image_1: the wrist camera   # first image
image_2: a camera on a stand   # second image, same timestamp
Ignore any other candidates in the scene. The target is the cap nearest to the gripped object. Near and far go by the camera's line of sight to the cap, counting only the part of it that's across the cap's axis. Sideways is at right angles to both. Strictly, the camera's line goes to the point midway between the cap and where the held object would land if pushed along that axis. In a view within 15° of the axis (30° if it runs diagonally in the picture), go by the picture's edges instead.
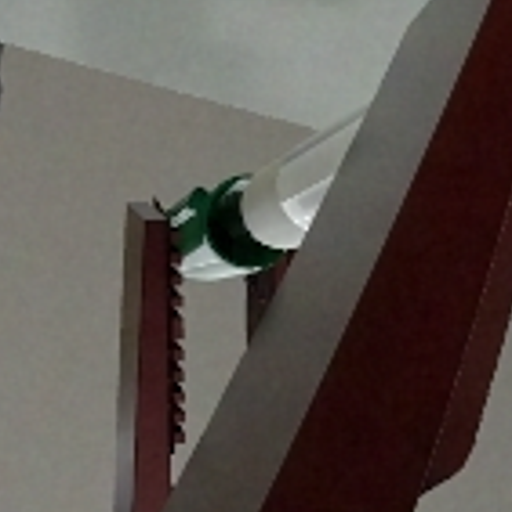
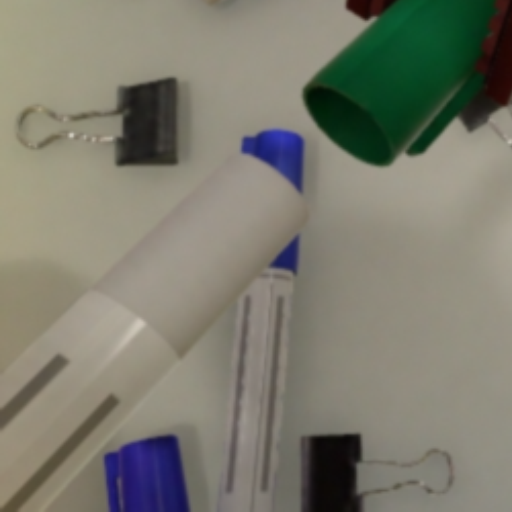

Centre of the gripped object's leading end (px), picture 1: (282, 207)
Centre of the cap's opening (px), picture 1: (250, 221)
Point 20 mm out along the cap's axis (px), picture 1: (281, 204)
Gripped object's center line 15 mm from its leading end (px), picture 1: (308, 194)
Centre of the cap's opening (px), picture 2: (348, 125)
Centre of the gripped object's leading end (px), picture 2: (271, 186)
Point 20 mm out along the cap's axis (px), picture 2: (247, 230)
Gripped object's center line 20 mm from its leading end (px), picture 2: (158, 302)
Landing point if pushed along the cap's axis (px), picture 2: (337, 120)
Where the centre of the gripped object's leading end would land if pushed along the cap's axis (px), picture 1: (262, 218)
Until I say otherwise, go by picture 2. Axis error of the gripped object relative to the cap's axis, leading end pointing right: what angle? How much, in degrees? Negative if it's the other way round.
0
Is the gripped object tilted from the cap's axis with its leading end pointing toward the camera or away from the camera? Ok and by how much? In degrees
1 deg away
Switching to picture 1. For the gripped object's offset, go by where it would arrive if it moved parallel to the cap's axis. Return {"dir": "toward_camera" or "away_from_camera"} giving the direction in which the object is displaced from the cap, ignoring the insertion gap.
{"dir": "away_from_camera"}
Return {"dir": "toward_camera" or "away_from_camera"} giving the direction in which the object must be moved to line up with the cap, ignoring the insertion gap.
{"dir": "toward_camera"}
